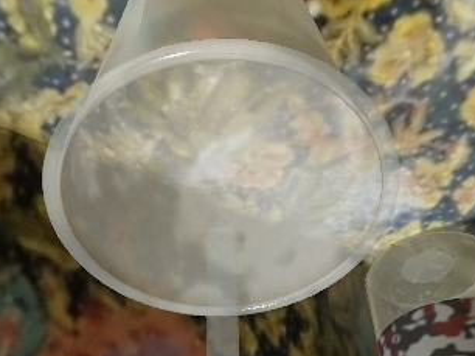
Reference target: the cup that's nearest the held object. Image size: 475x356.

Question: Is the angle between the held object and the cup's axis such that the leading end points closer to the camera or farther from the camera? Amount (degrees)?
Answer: Closer, 14 degrees
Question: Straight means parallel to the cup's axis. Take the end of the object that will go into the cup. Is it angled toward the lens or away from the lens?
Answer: Toward the lens
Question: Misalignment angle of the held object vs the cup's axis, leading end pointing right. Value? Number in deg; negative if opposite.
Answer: 1
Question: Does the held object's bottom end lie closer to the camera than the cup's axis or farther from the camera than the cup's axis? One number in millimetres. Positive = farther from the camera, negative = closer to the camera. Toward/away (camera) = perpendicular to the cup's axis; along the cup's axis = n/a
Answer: 3
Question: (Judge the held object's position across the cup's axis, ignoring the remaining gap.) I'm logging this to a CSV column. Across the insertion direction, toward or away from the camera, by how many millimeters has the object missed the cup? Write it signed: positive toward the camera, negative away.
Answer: -3
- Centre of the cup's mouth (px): (221, 212)
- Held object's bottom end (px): (221, 227)
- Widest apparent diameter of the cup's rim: 323 px
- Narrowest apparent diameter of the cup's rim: 248 px
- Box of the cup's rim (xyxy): [59, 60, 383, 310]
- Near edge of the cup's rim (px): (216, 60)
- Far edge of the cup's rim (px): (225, 310)
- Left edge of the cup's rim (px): (63, 219)
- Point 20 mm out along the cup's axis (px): (224, 276)
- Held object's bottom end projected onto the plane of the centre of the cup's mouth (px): (221, 222)
